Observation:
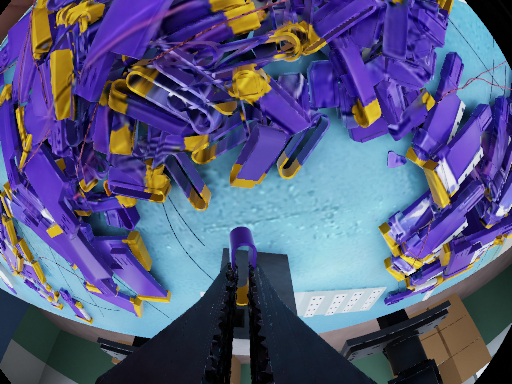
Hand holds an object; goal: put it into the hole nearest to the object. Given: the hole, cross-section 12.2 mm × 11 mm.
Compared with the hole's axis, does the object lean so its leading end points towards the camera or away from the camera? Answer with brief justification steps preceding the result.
If it were straight, the object would be seen about 33° from end-on
It's seen about 37° from end-on
Its back end leans 37 - 33 = 4° away from the camera, so its leading end points towards the camera
So: towards
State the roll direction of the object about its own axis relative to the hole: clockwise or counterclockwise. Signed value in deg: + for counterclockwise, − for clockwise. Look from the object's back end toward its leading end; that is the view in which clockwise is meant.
9
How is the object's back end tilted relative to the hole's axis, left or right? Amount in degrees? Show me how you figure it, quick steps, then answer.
Leading end at (241, 296)
30 mm back along its center line: (242, 253)
If it were straight, that would be at (250, 257)
The difference has a component of 9.5 px left
At about 2.45 px/mm, that's 9.5 / 2.45 = 3.9 mm
Its back end leans asin(3.9 / 30) = 7° that way, so its leading end points right
So: left, 7°
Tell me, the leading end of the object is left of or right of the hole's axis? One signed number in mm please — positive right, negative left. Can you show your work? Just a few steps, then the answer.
Leading end at (241, 296), hole at (234, 317)
Gap along the axis ≈ 18.8 mm
Pushed straight in, it lands at (237, 313)
Its miss has a component of 2.1 px right
Scale that way ≈ 1.78 px/mm
Offset = 2.1 / 1.78 = 1.2 mm
So: 1.2
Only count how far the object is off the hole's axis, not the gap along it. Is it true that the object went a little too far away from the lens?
Yes
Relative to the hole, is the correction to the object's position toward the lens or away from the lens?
Toward the lens
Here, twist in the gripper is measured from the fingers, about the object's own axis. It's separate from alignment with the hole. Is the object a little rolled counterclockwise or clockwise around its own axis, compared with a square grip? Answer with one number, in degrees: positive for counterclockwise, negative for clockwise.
9
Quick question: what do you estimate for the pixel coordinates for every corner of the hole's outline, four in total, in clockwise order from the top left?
(225, 307), (244, 309), (244, 327), (224, 325)
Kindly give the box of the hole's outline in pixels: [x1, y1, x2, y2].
[224, 307, 244, 327]
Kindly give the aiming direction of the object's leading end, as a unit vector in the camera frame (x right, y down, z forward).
[-0.05, 0.90, 0.43]
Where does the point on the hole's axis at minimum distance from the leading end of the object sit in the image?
(238, 301)
